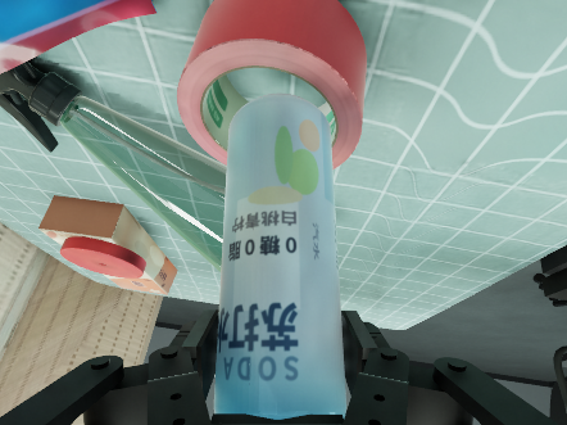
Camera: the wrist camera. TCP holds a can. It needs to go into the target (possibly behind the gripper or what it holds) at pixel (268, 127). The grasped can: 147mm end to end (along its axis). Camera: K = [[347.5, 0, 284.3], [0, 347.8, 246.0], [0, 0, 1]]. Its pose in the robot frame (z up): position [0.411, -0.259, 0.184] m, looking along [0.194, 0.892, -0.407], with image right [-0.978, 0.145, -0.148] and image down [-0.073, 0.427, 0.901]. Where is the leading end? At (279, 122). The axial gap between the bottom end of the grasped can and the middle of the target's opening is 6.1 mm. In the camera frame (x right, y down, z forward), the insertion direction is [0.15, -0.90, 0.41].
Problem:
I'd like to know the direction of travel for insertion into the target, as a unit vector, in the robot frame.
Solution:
[0.00, 0.00, -1.00]
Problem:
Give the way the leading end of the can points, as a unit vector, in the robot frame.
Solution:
[0.14, -0.12, -0.98]
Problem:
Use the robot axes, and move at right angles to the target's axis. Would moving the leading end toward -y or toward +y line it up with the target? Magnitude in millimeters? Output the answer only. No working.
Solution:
9.4 mm +y
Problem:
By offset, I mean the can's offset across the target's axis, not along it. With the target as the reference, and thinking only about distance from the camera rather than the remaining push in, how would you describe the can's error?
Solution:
Closer to the camera than the target
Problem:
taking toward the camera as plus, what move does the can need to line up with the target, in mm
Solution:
-11.7 mm
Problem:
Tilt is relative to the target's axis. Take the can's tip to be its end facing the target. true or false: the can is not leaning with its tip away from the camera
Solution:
true
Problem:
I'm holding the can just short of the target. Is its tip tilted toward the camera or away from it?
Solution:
Toward the camera.
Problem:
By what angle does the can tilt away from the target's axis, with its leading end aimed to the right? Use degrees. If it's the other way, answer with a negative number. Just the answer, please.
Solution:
-10
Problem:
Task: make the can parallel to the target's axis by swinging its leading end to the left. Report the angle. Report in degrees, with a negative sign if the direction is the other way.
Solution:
-10
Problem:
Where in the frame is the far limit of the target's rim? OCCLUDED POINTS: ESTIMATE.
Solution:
(261, 166)
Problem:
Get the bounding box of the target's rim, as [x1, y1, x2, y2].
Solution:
[202, 68, 335, 168]
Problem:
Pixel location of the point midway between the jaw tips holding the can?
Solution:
(280, 334)
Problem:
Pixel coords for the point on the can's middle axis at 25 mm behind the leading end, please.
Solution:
(279, 164)
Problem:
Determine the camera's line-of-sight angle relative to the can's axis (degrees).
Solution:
52
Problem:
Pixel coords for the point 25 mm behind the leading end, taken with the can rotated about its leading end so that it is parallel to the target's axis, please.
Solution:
(271, 161)
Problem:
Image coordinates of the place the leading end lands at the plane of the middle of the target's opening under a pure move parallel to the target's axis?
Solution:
(281, 113)
